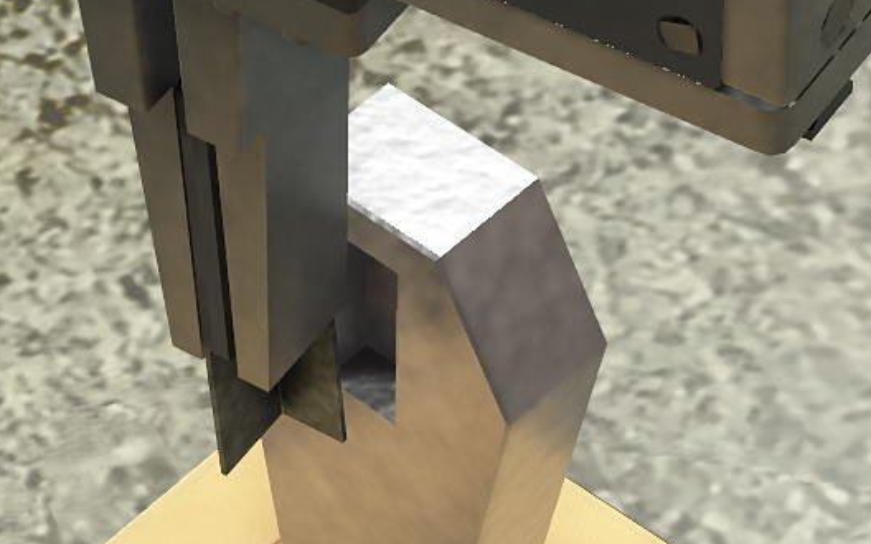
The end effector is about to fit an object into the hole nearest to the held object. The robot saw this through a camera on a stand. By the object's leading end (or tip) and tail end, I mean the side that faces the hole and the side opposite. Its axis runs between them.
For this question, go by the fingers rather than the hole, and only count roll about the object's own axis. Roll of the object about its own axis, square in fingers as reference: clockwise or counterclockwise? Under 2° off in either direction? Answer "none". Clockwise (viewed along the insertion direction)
none
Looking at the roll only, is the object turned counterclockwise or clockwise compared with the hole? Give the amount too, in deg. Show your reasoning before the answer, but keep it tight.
Across its leading end, its midline runs from (272, 336) to (339, 369)
Matched to the hole, that would run from (272, 335) to (339, 370)
So it's rolled about 2° counterclockwise
Final answer: counterclockwise, 2°
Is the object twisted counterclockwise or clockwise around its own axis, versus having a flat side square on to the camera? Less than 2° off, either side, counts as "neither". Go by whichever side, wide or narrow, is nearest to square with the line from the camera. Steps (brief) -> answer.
Across its leading end, its midline runs from (272, 336) to (339, 369)
Square to the camera, that would run from (275, 325) to (336, 380)
So it's rolled about 29° counterclockwise
Final answer: counterclockwise
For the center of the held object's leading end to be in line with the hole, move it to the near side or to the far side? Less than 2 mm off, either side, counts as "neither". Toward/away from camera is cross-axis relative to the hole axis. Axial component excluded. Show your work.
Leading end at (306, 353), hole at (360, 326)
Gap along the axis ≈ 11.5 mm
Pushed straight in, it lands at (374, 297)
Its miss has a component of 28.8 px to the near side
Scale that way ≈ 4.33 px/mm
Offset = 28.8 / 4.33 = 6.7 mm
Final answer: far side
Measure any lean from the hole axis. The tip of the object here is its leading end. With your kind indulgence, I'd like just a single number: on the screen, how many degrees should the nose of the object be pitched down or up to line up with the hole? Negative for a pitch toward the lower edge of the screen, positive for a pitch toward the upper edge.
-8°
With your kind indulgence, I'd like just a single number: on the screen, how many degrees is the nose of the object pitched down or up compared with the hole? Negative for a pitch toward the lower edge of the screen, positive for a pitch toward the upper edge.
+8°
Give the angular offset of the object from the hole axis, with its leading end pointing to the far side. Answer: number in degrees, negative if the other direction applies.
+2
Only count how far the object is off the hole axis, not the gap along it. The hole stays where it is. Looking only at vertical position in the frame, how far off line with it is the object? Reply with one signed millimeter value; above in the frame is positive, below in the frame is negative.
+1.6 mm
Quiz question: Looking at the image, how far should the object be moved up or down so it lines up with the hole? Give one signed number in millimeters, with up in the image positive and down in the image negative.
-1.6 mm
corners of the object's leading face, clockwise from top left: (263, 264), (332, 297), (346, 438), (280, 406)
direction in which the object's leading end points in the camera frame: [0.62, -0.66, 0.42]
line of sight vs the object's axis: 60°
